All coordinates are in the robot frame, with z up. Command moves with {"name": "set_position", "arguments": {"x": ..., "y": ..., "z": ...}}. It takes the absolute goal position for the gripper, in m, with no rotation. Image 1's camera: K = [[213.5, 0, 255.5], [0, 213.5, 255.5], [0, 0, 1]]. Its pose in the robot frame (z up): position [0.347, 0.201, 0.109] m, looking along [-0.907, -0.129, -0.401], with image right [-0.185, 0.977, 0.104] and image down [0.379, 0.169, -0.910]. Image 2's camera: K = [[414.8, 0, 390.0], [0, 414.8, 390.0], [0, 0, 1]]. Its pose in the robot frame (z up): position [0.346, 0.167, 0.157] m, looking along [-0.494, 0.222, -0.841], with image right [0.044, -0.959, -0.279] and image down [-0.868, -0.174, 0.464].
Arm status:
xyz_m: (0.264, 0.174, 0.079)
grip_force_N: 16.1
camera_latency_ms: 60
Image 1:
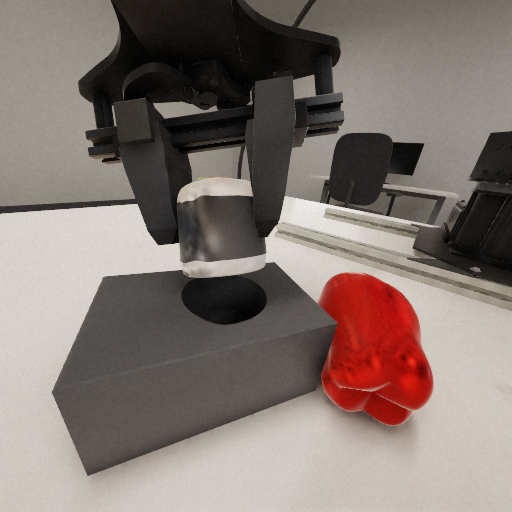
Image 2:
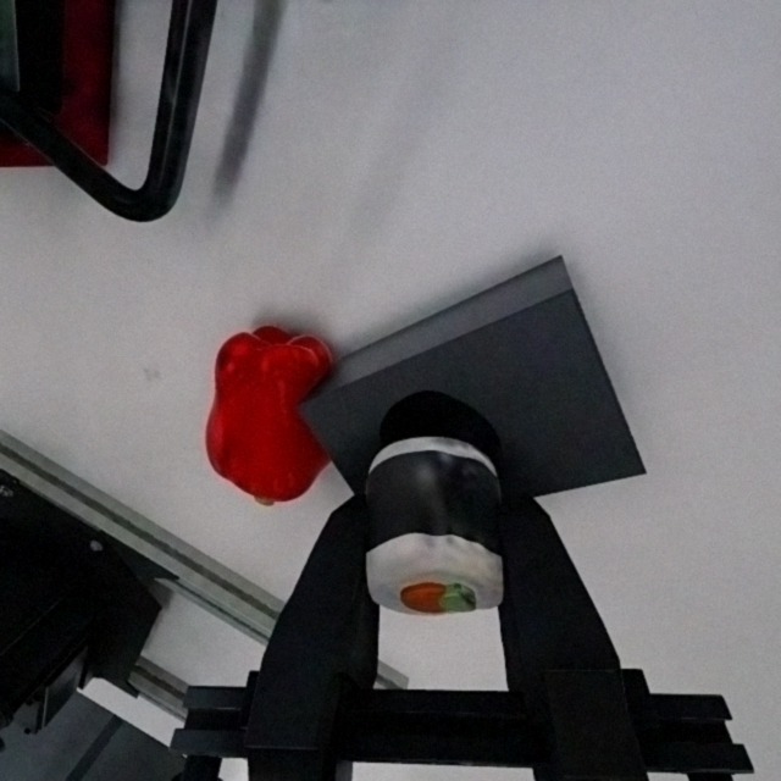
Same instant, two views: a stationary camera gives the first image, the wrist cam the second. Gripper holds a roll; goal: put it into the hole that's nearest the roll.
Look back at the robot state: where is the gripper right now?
(0.264, 0.174, 0.079)
